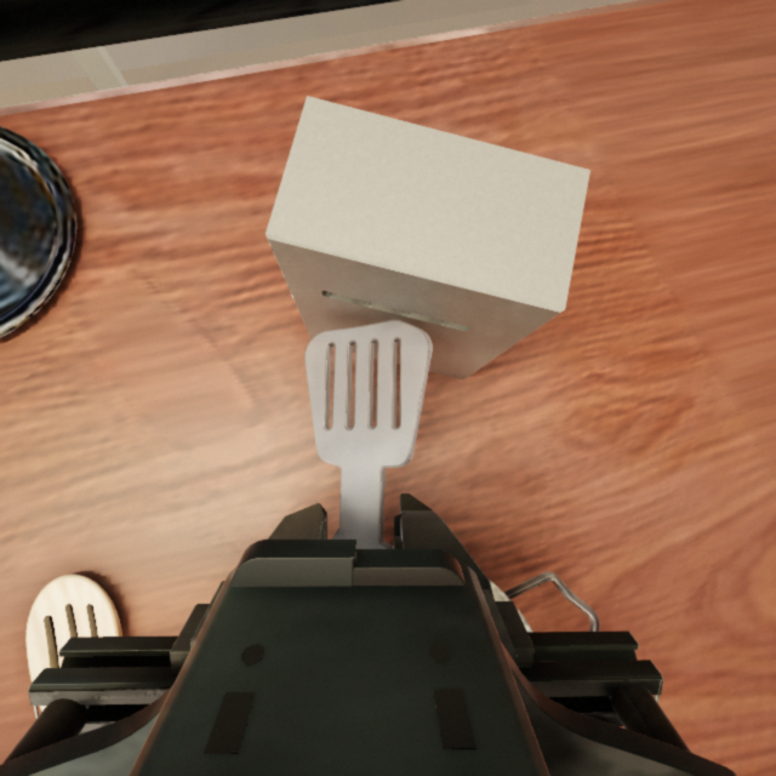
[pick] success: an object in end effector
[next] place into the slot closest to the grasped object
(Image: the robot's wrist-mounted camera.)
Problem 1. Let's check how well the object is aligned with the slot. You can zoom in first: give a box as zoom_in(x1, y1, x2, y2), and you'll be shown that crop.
zoom_in(180, 200, 540, 560)
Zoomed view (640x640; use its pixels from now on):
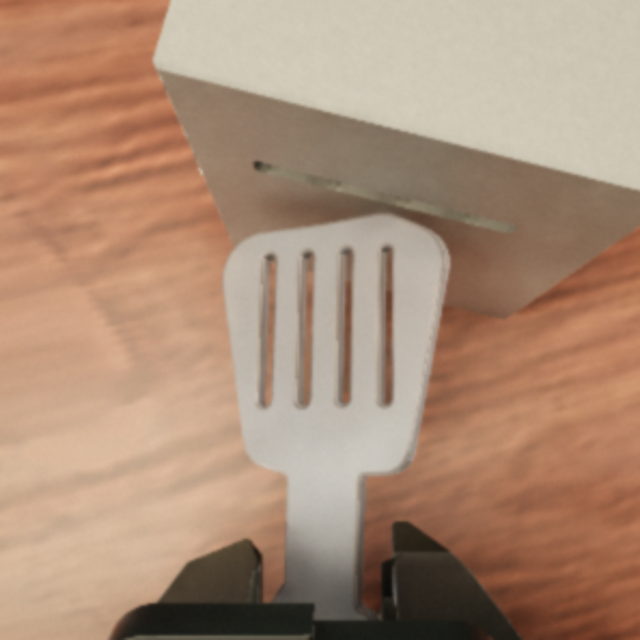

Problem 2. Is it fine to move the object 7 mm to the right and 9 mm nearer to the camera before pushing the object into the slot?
No. Swing the object's back end 12° to the left, pivoting on its leading end. Roll it 26° clockwise, as seen from its back end. Then make that move, and slide it straight in.

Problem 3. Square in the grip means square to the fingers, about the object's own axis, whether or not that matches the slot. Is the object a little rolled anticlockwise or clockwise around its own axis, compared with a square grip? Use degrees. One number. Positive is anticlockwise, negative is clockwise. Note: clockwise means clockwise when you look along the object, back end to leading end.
25

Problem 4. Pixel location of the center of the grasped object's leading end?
[330, 219]

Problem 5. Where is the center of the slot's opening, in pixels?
[384, 198]

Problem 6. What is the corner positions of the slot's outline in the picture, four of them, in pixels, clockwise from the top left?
[252, 159], [518, 226], [511, 234], [254, 170]

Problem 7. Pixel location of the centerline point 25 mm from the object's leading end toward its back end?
[326, 374]

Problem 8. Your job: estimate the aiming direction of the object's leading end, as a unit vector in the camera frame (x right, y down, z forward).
[0.02, -0.99, 0.13]

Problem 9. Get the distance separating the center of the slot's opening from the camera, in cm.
12.1 cm

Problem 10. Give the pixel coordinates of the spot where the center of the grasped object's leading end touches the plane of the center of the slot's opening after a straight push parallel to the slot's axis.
[335, 202]
